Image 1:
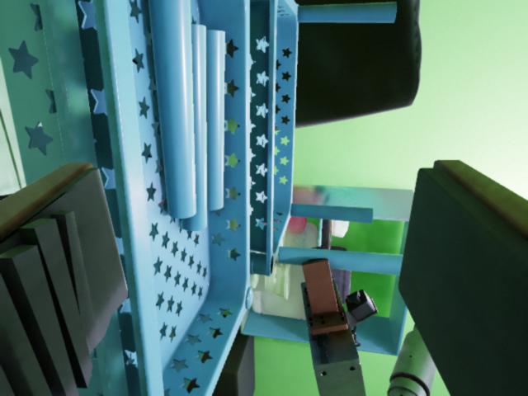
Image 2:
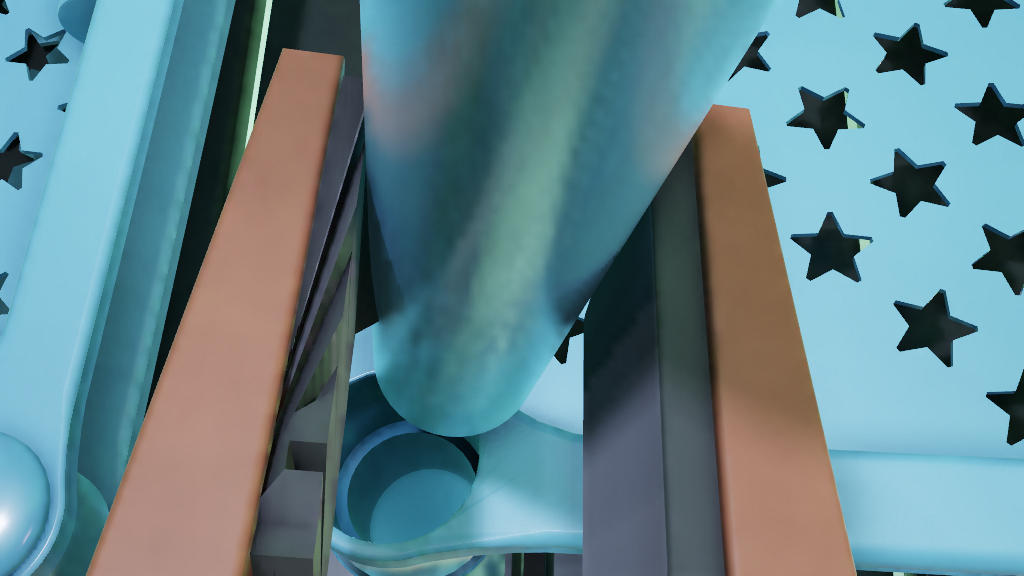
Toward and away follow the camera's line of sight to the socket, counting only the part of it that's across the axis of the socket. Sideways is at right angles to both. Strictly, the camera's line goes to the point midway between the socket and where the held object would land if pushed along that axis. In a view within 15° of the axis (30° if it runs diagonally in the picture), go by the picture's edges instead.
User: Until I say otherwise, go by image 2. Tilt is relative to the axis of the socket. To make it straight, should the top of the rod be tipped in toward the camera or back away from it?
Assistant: It should be tipped 9 degrees back away from the camera.

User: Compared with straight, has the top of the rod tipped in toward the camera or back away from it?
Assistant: It has tipped 9 degrees in toward the camera.

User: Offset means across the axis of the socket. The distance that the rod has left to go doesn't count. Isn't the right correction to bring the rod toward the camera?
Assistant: Yes

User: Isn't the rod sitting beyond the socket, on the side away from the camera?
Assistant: Yes

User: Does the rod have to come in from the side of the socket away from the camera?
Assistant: Yes

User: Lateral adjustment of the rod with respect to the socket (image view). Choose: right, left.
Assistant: Left

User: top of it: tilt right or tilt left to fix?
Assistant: left
